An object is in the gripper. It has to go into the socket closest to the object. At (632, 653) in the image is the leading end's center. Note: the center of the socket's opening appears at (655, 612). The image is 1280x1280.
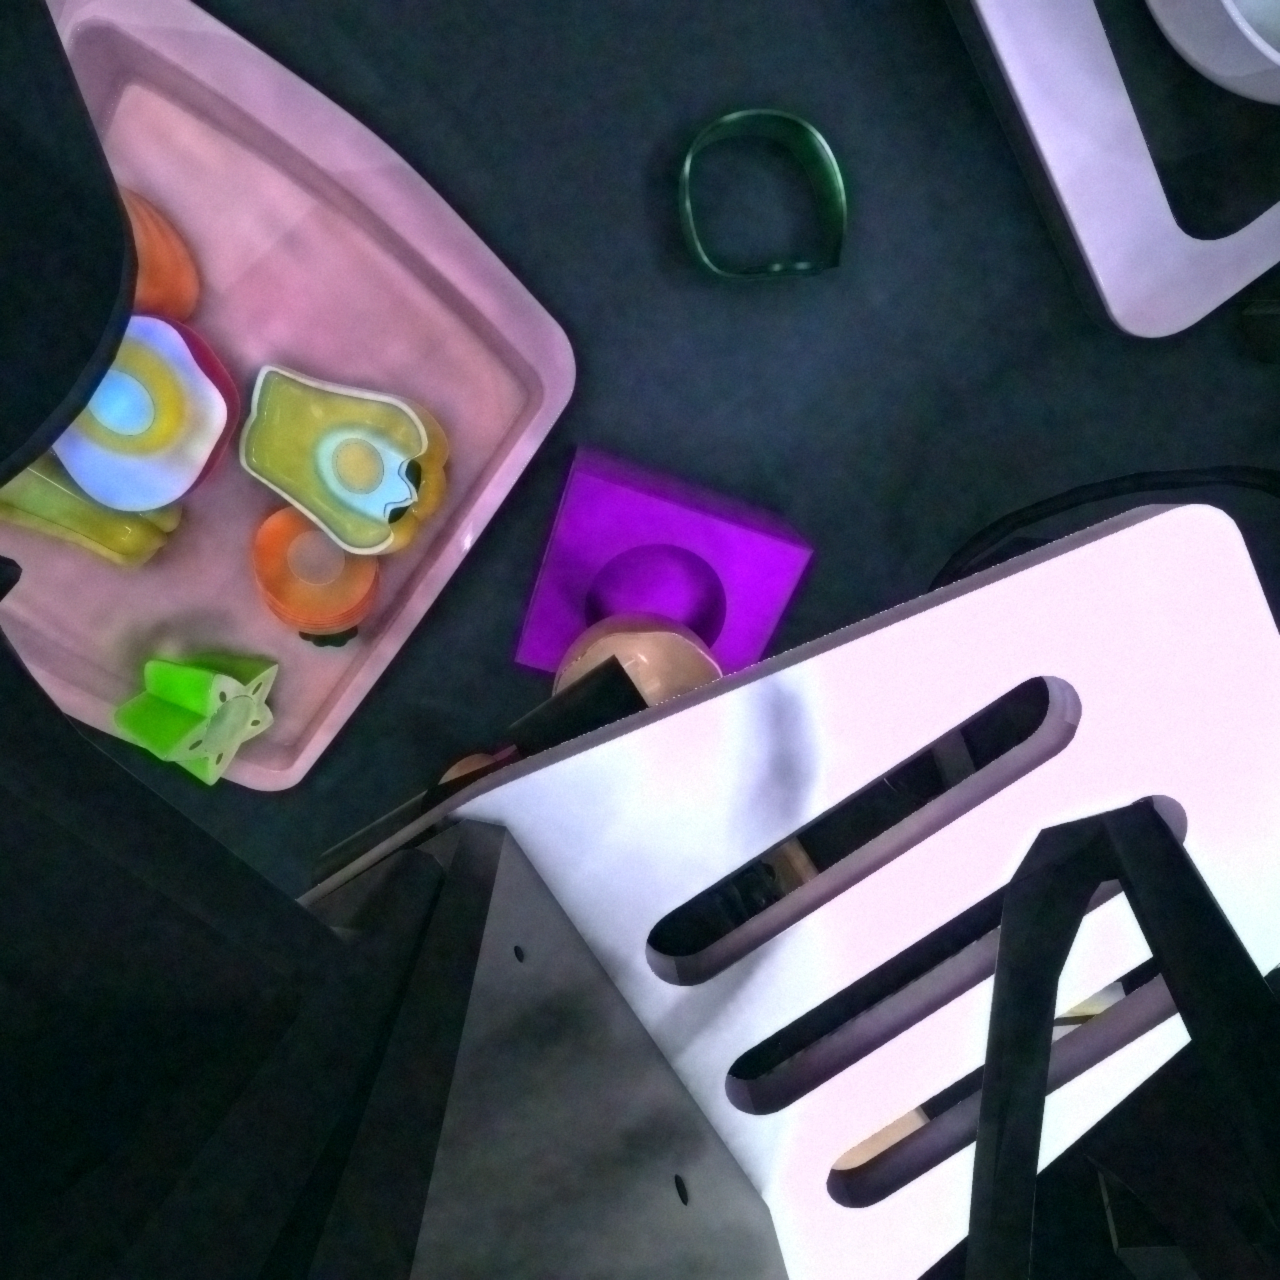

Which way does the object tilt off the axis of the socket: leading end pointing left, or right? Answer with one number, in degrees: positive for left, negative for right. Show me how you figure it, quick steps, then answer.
Leading end at (632, 653)
10 mm back along its center line: (635, 670)
If it were straight, that would be at (634, 670)
The difference has a component of 0.9 px right
At about 3.56 px/mm, that's 0.9 / 3.56 = 0.3 mm
Its rear end leans asin(0.3 / 10) = 2° that way, so its leading end points left
Answer: 2
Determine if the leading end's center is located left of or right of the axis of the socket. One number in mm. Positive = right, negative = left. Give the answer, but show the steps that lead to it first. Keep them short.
Leading end at (632, 653), socket at (655, 612)
Gap along the axis ≈ 16.5 mm
Pushed straight in, it lands at (630, 628)
Its miss has a component of 27.2 px left
Scale that way ≈ 3.16 px/mm
Offset = 27.2 / 3.16 = 8.6 mm
Answer: -8.6
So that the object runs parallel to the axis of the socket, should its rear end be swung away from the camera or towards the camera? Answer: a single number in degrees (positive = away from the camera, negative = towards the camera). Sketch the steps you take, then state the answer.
If it were straight, the object would be seen about 28° from end-on
It's seen about 30° from end-on
Its rear end leans 30 - 28 = 2° away from the camera, so its leading end points towards the camera
Answer: -2
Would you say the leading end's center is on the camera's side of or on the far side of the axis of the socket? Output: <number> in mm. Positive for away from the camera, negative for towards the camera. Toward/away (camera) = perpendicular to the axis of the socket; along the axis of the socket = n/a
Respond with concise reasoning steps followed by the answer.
Leading end at (632, 653), socket at (655, 612)
Gap along the axis ≈ 16.5 mm
Pushed straight in, it lands at (630, 628)
Its miss has a component of 13.1 px away from the camera
Scale that way ≈ 2.85 px/mm
Offset = 13.1 / 2.85 = 4.6 mm
Answer: 4.6
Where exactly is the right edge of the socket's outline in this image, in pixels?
(726, 602)
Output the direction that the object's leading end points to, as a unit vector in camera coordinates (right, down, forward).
[-0.08, -0.47, 0.88]
